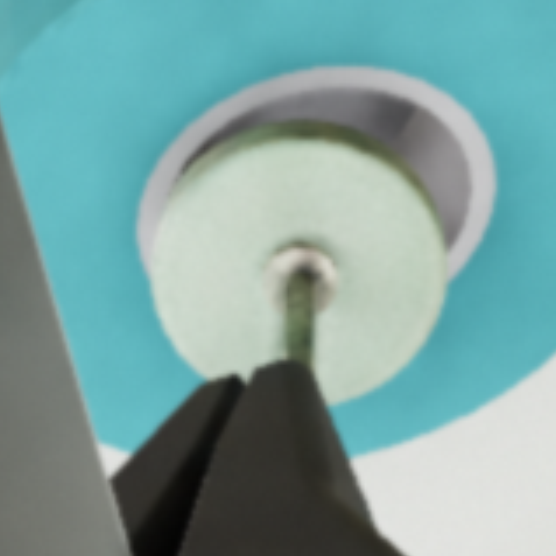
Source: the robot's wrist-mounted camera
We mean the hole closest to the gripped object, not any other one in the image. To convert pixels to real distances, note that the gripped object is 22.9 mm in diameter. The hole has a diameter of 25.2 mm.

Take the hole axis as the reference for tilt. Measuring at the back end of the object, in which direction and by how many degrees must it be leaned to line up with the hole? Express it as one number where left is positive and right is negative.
-6°
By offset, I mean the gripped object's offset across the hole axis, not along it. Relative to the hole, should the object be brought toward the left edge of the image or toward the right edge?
It should be brought toward the right edge.
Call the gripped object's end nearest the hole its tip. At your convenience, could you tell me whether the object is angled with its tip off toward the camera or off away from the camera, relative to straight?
Away
